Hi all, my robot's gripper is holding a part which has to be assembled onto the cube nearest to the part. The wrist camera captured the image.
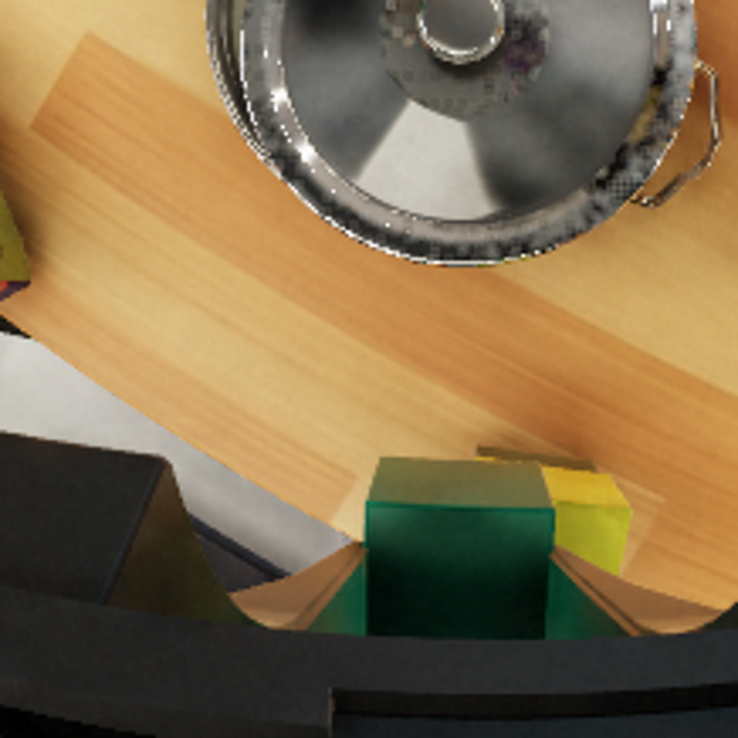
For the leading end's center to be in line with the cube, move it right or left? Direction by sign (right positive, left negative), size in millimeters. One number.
+14.6
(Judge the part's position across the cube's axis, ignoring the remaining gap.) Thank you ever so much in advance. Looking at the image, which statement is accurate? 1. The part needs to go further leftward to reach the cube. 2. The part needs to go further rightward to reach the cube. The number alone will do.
2
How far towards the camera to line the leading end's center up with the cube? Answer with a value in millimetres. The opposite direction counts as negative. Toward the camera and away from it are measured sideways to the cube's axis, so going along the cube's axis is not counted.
-10.9
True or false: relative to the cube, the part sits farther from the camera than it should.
False
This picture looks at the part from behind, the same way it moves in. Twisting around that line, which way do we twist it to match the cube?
Clockwise.
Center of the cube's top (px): [541, 571]
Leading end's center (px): [456, 532]
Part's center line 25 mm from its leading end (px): [456, 582]
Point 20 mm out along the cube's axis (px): [549, 610]
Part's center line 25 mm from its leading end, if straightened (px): [455, 579]
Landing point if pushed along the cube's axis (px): [457, 526]
